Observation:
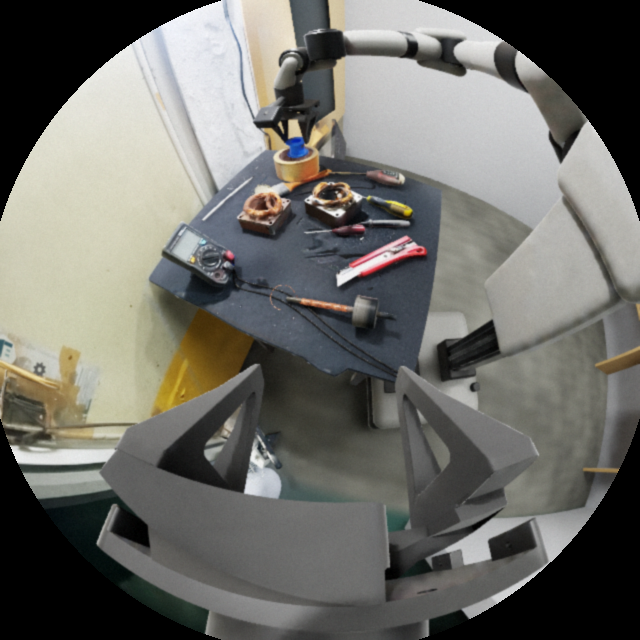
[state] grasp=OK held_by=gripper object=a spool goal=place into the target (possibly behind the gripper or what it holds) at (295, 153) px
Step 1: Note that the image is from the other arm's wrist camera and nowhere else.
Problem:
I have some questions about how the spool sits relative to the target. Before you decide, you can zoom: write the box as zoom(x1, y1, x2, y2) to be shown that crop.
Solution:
zoom(250, 120, 350, 220)
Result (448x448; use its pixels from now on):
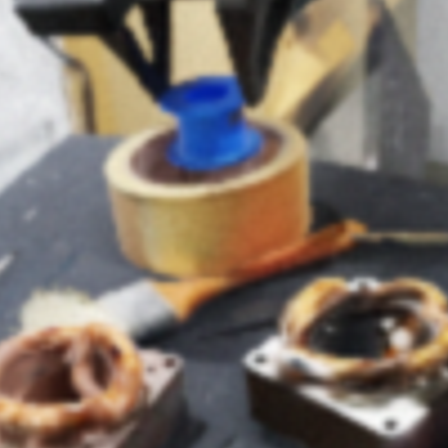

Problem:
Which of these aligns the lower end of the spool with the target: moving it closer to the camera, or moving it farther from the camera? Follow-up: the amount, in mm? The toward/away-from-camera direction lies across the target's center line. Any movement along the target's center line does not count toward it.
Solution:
Can't tell exactly from this view: probably between 4.0 mm closer and 19.0 mm farther. A closer look or another angle would help.

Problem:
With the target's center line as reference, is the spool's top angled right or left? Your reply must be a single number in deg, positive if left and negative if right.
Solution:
1

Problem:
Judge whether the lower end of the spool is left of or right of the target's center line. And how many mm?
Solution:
Unclear from this view: probably between 2.0 mm left and 8.0 mm right. A closer look or another angle would help.

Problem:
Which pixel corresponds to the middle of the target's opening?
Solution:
(204, 151)

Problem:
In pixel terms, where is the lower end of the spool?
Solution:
(214, 147)

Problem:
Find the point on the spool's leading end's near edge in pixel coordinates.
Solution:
(217, 168)

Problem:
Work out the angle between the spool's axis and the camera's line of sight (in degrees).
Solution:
63

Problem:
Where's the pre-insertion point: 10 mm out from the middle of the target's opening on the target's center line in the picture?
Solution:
(202, 135)

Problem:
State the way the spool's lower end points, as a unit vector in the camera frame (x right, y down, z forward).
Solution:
[0.06, 0.36, 0.93]

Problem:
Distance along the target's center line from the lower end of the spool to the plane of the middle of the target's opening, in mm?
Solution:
Unclear at this size: probably 0 to 44 mm. A closer look would help.

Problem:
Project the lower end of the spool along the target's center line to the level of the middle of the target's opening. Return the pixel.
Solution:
(214, 149)
